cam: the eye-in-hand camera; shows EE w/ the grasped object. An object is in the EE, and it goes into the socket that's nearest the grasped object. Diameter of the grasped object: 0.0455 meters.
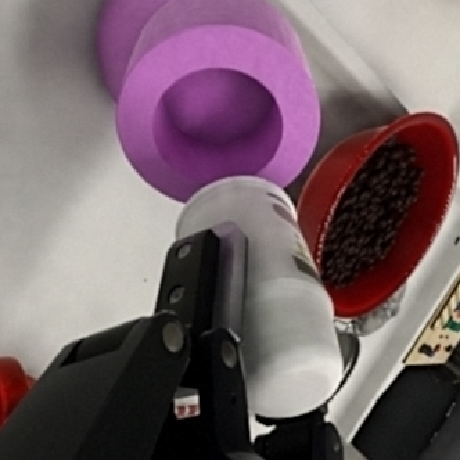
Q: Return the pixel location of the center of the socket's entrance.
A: (217, 132)

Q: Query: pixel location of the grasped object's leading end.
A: (235, 229)

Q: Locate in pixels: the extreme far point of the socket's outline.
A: (218, 185)

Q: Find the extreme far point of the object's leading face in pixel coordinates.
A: (236, 275)

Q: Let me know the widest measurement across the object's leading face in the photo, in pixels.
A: 122 px

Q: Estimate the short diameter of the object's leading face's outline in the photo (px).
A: 97 px

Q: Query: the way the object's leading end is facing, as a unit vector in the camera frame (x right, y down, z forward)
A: [-0.18, -0.60, 0.78]

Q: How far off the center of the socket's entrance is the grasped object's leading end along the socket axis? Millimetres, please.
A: 19 mm

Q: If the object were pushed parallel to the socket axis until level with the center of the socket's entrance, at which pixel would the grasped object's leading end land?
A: (234, 197)

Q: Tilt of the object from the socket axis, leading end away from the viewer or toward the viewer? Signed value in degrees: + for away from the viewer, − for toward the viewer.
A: +7

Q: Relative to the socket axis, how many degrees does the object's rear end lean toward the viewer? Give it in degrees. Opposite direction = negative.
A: +7

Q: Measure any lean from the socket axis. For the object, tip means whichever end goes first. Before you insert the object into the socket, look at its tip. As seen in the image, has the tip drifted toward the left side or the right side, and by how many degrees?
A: The left side, 11 degrees

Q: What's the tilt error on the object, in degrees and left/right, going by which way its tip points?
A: 11° left

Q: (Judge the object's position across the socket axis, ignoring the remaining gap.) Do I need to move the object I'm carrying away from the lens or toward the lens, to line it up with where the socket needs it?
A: I need to move it toward the lens.

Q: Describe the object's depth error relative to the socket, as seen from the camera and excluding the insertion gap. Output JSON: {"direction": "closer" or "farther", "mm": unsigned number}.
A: {"direction": "farther", "mm": 30}
